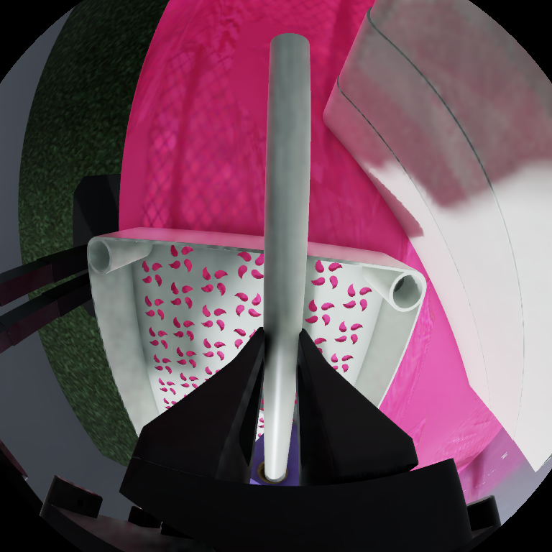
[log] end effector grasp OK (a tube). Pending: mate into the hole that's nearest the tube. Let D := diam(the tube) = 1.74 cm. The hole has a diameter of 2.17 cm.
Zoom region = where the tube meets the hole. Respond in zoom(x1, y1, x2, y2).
zoom(230, 420, 330, 520)
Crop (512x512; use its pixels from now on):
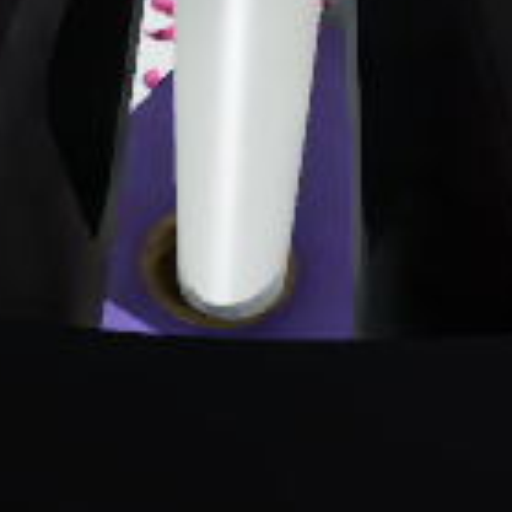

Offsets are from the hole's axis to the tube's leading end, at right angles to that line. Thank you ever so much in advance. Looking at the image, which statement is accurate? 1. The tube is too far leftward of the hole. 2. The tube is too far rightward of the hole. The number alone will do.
2

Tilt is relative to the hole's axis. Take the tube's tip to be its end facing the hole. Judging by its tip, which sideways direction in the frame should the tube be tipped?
Left

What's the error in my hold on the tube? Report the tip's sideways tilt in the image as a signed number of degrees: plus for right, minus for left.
4.5°

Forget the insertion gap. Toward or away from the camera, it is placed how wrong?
Too much toward the camera

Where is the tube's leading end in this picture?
[231, 276]

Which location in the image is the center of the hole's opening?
[218, 264]

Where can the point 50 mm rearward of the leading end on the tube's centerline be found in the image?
[239, 135]

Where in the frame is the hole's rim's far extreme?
[231, 214]

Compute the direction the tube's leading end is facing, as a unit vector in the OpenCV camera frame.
[-0.02, 0.96, 0.28]

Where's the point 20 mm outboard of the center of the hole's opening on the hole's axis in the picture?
[230, 215]

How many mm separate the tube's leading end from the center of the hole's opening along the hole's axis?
1.3 mm

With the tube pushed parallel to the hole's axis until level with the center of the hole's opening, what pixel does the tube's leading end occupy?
[230, 279]

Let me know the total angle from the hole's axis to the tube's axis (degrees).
4.6°

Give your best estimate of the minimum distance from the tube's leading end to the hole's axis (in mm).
3.6 mm
